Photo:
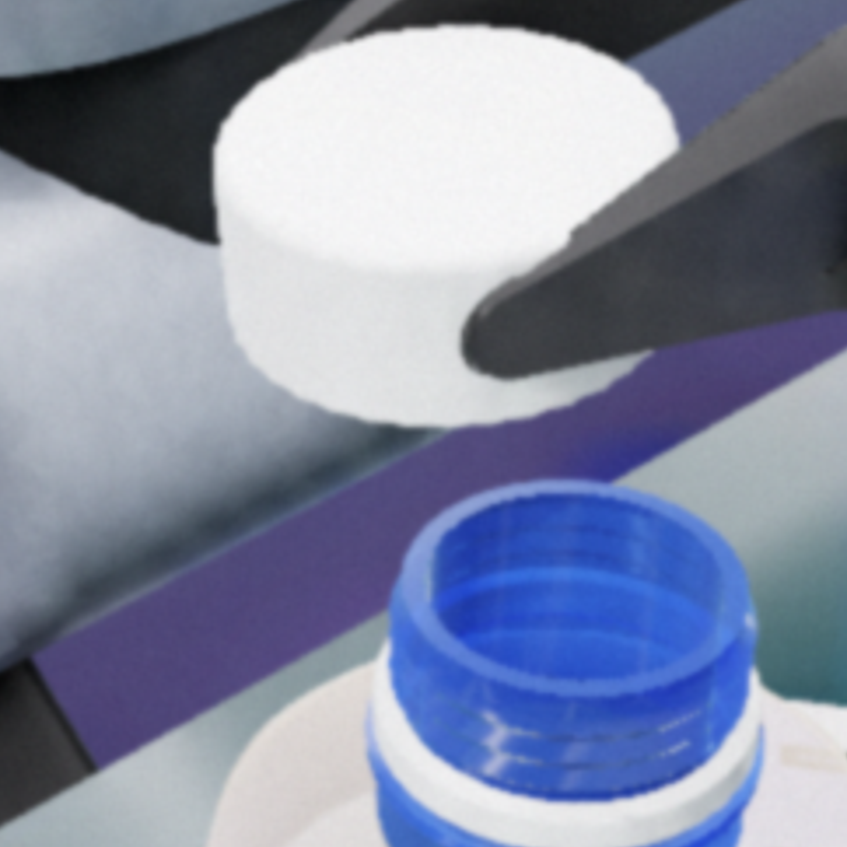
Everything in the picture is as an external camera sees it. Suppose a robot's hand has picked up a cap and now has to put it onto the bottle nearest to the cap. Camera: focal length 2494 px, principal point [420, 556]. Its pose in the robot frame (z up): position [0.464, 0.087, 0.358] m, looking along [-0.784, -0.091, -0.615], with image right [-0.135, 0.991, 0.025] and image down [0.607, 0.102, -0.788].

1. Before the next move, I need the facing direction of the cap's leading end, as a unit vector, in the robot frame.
[-0.05, 0.07, -1.00]
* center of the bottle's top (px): [575, 581]
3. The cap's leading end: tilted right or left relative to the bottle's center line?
right
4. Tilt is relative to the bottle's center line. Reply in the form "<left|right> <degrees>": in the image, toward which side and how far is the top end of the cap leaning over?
left 4
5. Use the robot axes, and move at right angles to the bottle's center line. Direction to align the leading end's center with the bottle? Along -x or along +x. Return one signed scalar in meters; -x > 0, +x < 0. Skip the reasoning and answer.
-0.0054
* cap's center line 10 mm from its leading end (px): [446, 189]
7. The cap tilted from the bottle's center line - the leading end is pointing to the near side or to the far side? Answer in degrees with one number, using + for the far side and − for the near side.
2
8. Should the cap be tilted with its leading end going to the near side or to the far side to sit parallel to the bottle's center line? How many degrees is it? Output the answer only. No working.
2° to the near side
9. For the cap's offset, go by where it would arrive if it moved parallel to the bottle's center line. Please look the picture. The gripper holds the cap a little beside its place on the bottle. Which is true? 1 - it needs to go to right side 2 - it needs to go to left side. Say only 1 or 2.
1
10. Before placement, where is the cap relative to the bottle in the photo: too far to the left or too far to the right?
It's too far to the left.
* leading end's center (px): [451, 293]
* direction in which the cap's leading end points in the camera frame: [0.05, 0.76, 0.64]
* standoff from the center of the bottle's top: 0.0244 m
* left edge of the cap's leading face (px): [229, 294]
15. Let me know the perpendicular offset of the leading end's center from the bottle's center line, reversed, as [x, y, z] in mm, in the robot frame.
[5.4, 12.2, 0.0]
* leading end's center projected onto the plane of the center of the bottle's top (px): [443, 529]
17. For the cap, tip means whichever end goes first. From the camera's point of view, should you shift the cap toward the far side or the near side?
The near side
